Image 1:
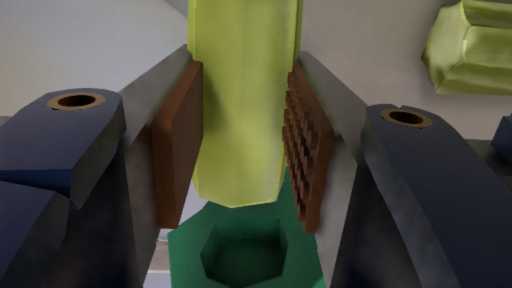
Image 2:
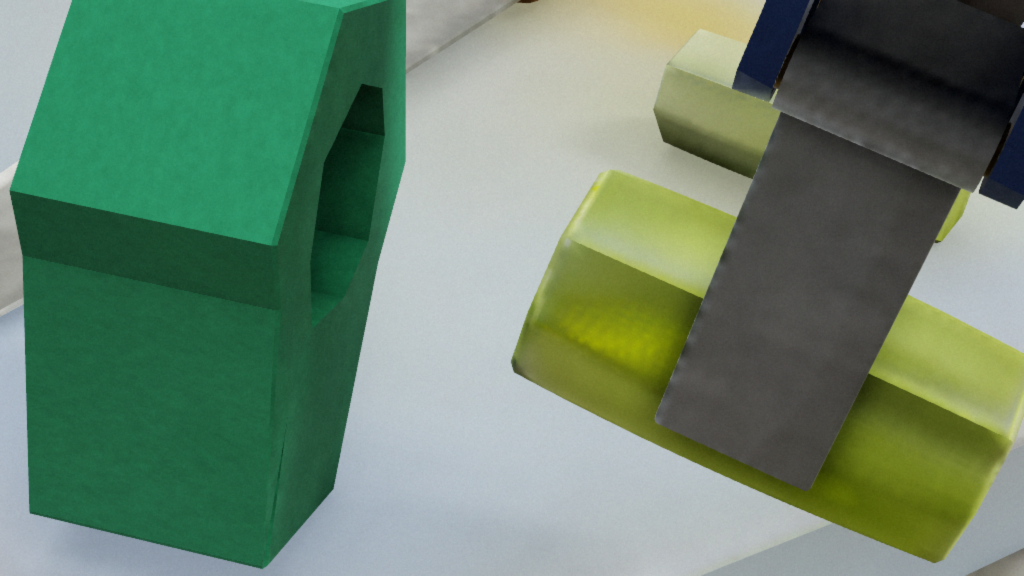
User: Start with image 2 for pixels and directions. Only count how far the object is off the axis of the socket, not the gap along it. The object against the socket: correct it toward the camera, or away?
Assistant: toward the camera

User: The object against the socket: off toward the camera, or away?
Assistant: away

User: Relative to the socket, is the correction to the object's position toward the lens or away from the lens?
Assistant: Toward the lens

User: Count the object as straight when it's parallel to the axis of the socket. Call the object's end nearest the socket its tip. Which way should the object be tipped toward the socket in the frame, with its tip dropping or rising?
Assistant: dropping

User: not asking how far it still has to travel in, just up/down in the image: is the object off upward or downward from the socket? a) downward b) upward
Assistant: a

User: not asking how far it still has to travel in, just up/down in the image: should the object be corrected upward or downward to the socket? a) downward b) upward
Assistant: b

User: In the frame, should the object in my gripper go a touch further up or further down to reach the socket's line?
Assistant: up
